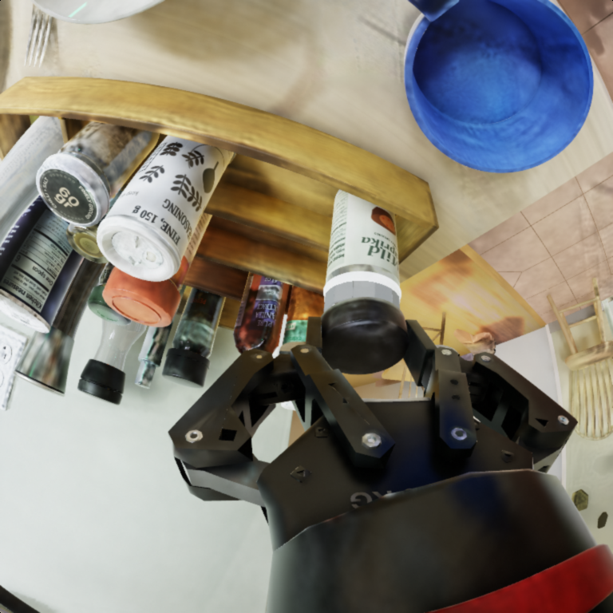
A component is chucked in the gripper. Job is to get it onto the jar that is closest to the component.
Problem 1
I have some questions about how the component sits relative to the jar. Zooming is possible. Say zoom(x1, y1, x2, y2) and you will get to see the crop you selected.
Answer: zoom(280, 250, 430, 400)
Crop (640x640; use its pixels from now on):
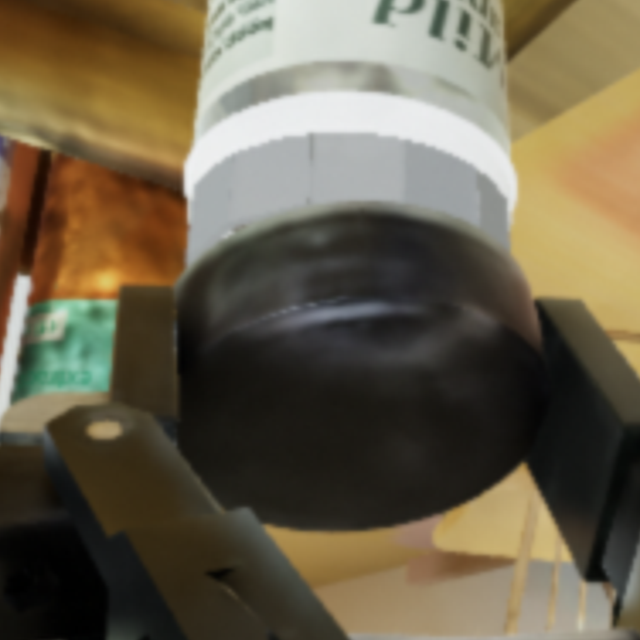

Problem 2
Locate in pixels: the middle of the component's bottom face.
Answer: [347, 336]

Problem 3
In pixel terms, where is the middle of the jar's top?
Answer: [346, 288]

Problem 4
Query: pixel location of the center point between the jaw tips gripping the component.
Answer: [344, 349]

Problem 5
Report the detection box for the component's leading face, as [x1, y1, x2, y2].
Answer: [157, 199, 532, 445]

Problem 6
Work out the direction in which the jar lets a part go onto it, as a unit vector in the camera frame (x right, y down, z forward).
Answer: [0.12, -0.87, 0.49]

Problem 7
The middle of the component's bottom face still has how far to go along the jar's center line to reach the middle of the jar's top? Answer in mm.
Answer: 7.5 mm

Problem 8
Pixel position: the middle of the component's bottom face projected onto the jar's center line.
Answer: [344, 337]

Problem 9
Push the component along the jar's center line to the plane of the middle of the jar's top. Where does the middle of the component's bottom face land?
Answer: [349, 287]

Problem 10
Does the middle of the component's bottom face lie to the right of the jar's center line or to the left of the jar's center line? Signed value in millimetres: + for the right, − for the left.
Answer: 0.3

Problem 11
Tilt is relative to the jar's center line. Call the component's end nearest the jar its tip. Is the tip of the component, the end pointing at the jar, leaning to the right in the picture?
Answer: No

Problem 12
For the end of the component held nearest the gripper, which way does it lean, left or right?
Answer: right

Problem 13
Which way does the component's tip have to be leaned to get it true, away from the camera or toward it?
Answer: Toward

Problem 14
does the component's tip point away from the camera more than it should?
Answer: yes
